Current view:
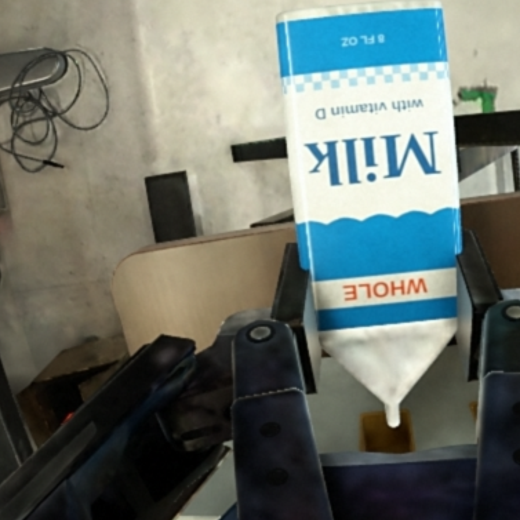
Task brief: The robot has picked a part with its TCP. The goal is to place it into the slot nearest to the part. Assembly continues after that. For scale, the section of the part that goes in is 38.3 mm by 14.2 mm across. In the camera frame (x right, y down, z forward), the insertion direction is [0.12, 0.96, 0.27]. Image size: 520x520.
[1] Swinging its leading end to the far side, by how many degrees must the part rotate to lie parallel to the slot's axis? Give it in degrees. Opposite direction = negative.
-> 1
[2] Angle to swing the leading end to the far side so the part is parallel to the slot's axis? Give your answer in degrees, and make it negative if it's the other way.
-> 1
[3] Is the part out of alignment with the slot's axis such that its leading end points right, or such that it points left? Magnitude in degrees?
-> 1° left
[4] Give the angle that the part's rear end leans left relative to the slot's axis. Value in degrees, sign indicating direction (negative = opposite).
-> -1
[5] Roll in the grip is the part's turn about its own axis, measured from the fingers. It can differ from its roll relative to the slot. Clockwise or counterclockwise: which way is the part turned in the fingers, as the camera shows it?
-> counterclockwise
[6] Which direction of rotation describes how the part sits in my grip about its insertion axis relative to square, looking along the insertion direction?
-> Counterclockwise
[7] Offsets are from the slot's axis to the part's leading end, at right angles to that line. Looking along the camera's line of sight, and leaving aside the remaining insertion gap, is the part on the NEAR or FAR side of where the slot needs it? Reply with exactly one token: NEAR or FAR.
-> NEAR
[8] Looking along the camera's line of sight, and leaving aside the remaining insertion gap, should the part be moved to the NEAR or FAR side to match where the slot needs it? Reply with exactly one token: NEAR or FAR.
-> FAR
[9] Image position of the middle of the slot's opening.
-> [386, 445]
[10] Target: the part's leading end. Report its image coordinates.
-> [388, 396]
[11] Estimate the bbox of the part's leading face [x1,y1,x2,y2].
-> [379, 370, 400, 429]
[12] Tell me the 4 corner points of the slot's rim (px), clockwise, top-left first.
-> [362, 415], [407, 411], [417, 481], [361, 486]
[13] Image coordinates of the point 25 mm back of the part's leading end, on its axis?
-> [382, 317]
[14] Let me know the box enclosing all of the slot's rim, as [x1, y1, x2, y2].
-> [361, 411, 417, 486]
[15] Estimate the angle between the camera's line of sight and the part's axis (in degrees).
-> 62
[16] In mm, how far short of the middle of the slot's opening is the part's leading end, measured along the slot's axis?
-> 19 mm
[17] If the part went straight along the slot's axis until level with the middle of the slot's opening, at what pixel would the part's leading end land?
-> [393, 448]
